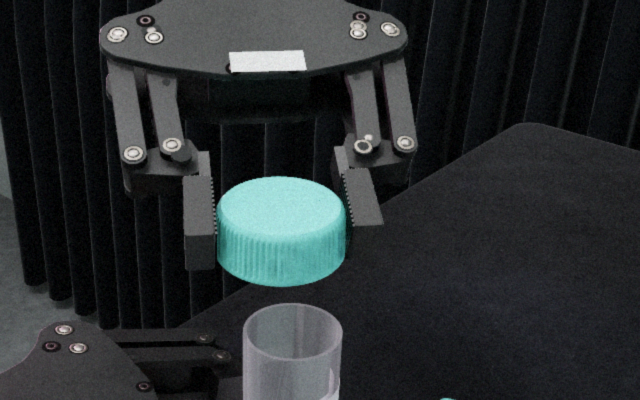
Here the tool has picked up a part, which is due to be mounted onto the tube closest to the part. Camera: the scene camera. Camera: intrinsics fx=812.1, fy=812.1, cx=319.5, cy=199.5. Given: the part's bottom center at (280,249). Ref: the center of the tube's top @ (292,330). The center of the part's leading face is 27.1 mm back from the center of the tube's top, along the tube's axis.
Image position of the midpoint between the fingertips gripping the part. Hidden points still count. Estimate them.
(286,254)

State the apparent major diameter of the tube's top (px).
99 px

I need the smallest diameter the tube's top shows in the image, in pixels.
58 px

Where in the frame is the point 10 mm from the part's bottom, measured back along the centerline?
(281,217)

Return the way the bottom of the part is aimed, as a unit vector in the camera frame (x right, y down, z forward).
[-0.04, 0.87, 0.48]

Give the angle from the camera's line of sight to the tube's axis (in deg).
54.6 degrees

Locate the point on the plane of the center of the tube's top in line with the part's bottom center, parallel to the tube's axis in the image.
(278,334)

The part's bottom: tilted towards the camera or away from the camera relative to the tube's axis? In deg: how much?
away, 2.6 degrees

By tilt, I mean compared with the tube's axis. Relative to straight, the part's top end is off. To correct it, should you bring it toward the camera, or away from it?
away

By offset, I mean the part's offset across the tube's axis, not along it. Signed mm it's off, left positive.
4 mm

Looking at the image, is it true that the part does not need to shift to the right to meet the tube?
No

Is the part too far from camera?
No
